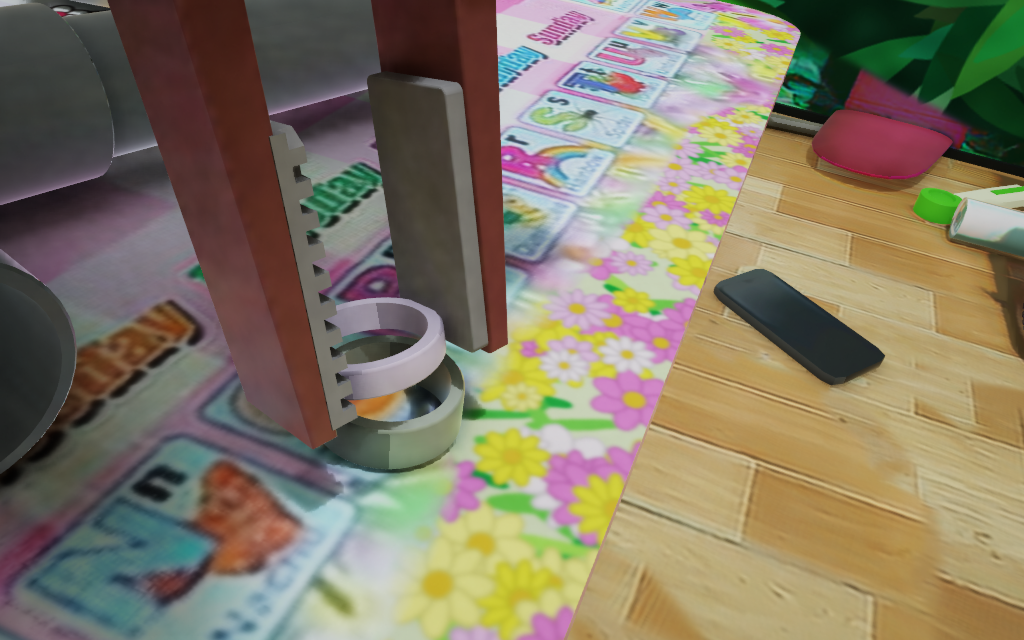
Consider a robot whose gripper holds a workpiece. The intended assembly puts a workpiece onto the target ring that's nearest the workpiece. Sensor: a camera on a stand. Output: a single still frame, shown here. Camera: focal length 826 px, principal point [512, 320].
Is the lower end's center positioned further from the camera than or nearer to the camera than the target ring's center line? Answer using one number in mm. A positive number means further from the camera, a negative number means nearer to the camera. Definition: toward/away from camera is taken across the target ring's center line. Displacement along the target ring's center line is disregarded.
-2.2
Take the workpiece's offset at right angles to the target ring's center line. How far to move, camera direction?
2.2 mm away from the camera.
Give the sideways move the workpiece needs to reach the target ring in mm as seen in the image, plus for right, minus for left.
+3.4 mm
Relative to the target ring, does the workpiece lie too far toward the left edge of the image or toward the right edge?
It lies too far toward the left edge.
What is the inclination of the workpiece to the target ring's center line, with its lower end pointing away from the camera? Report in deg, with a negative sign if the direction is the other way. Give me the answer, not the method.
-9
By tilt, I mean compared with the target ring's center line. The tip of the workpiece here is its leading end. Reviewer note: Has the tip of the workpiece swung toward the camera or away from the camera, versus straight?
The tip has swung 9° toward the camera.
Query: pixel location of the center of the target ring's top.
[390, 379]
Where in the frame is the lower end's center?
[369, 358]
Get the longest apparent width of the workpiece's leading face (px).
157 px
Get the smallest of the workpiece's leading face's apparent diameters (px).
75 px
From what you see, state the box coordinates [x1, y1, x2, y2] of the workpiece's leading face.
[291, 322, 446, 401]
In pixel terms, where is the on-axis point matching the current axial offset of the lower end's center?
[391, 350]
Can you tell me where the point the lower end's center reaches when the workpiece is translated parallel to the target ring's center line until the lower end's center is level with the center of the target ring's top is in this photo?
[368, 387]
